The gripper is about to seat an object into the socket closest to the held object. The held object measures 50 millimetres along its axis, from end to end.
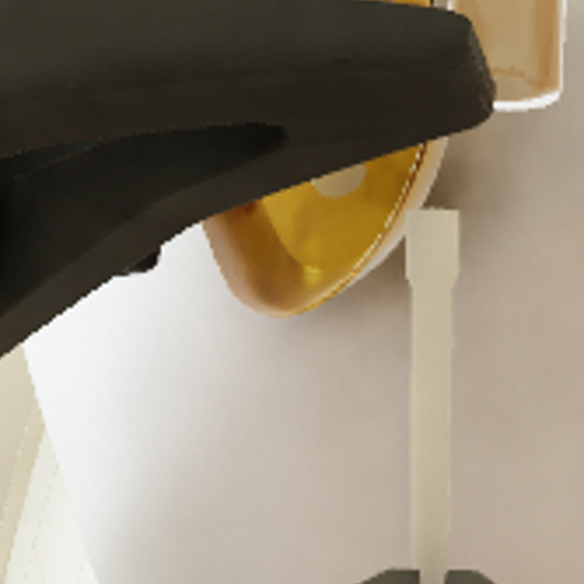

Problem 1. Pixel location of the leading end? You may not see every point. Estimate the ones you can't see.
(432, 208)
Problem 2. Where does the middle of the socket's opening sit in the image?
(501, 87)
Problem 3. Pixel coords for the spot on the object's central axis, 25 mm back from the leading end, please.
(430, 525)
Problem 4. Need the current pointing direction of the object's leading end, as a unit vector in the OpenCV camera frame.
[0.01, -0.97, -0.25]
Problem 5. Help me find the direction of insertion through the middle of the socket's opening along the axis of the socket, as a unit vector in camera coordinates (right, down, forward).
[0.03, -1.00, -0.08]
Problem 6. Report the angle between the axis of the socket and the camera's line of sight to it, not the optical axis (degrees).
70°
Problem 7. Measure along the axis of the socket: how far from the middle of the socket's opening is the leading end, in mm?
9.9 mm
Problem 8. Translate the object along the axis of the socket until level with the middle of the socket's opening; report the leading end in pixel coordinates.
(436, 86)
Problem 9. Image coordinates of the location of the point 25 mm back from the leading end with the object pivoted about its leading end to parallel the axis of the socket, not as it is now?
(424, 538)
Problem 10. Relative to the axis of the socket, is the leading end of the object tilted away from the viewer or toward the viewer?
toward
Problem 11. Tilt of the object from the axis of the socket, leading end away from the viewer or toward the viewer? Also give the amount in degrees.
toward, 10°
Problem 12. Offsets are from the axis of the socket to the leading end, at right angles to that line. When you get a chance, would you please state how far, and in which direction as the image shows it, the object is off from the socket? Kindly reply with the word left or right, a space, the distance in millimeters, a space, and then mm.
left 5.0 mm
